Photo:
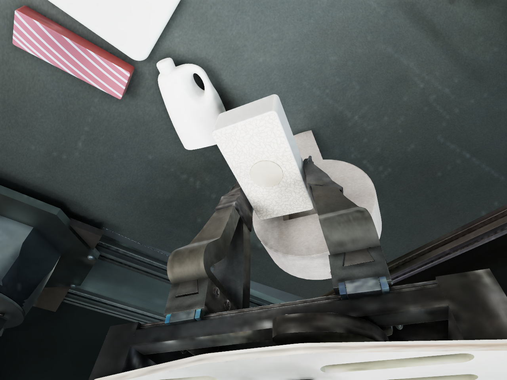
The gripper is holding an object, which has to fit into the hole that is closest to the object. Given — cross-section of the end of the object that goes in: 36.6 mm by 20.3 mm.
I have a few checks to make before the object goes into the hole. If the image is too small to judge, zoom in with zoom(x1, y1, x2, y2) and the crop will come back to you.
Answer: zoom(170, 50, 400, 280)
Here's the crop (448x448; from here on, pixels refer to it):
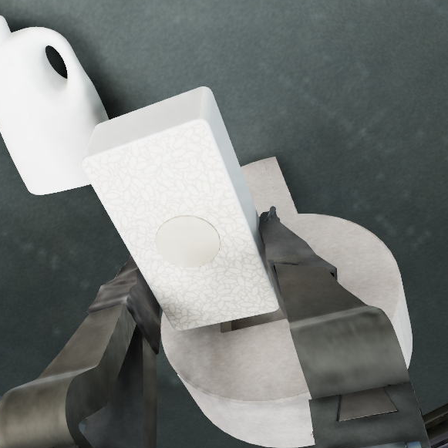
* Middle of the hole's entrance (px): (272, 296)
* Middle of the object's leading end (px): (227, 300)
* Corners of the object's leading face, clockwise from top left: (180, 291), (278, 269), (280, 311), (175, 333)
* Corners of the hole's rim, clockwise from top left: (219, 286), (322, 260), (332, 308), (220, 333)
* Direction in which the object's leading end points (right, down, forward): [0.38, 0.72, 0.58]
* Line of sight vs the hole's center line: 43°
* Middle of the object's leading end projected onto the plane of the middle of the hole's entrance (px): (237, 321)
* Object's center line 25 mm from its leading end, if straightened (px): (201, 250)
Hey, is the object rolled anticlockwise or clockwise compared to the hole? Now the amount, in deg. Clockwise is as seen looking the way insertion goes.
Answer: Clockwise, 1°
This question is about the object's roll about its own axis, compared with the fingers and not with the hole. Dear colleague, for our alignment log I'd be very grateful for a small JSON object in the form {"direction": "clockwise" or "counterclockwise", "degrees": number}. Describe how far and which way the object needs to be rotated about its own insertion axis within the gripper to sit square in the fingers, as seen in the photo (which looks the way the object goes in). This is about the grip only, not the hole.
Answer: {"direction": "counterclockwise", "degrees": 2}
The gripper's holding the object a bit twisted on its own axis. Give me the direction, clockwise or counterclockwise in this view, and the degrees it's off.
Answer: Clockwise, 2°
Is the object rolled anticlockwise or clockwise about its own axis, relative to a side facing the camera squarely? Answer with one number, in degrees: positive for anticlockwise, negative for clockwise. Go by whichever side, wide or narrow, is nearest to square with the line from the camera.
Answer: -18
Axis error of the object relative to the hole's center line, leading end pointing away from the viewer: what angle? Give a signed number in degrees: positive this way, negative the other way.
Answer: -5
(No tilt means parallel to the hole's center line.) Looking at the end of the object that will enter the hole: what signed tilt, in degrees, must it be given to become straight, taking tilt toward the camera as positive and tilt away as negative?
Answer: -5°
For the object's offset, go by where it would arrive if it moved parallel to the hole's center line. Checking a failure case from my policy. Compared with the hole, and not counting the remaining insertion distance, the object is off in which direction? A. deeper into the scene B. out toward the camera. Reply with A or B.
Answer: B
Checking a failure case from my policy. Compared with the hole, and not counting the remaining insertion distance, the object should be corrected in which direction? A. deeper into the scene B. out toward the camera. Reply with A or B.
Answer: A
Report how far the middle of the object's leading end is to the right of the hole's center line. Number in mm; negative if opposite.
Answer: -15
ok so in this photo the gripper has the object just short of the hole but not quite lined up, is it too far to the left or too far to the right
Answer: too far to the left
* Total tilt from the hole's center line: 5°
